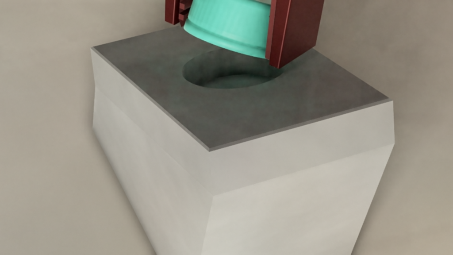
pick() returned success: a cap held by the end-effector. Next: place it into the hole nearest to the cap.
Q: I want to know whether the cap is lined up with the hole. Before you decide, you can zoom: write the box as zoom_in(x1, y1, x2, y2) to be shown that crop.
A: zoom_in(70, 0, 280, 210)
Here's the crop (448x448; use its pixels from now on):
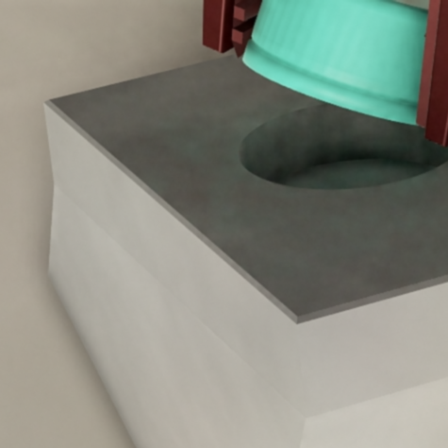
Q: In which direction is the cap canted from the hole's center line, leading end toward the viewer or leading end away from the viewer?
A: Toward
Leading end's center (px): (345, 90)
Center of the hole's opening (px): (351, 143)
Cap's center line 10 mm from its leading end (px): (364, 28)
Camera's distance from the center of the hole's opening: 50.8 cm
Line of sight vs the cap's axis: 81°
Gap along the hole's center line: 9.1 mm
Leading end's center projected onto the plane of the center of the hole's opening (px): (350, 144)
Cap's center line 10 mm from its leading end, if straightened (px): (340, 29)
